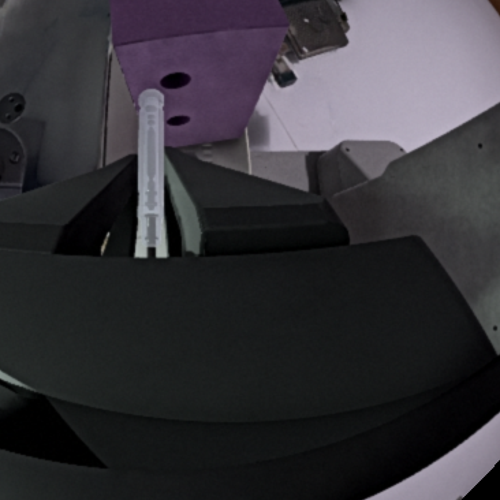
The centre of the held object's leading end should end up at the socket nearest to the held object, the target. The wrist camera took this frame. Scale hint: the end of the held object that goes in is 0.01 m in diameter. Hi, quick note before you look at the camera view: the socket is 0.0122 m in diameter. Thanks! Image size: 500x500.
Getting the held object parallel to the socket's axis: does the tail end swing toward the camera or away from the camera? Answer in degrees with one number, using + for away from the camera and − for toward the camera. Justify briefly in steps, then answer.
If it were straight, the held object would be seen about 61° from end-on
It's seen about 59° from end-on
Its tail end leans 61 - 59 = 2° toward the camera, so its leading end points away from the camera
Final answer: +2

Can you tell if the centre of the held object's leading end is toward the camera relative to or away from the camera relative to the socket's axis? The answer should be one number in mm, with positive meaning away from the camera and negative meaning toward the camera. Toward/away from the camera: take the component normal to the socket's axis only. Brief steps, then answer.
Leading end at [151, 93], socket at [175, 81]
Gap along the axis ≈ 1.7 mm
Pushed straight in, it lands at [150, 89]
Its miss has a component of 5.0 px away from the camera
Scale that way ≈ 1.27 px/mm
Offset = 5.0 / 1.27 = 3.9 mm
Final answer: +3.9

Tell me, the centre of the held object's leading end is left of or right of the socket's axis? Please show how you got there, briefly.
Leading end at [151, 93], socket at [175, 81]
Gap along the axis ≈ 1.7 mm
Pushed straight in, it lands at [150, 89]
Its miss has a component of 25.7 px left
Scale that way ≈ 2.52 px/mm
Offset = 25.7 / 2.52 = 10.2 mm
Final answer: Left
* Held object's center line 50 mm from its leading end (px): [151, 219]
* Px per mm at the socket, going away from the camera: 1.3
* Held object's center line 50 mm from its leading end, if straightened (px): [168, 218]
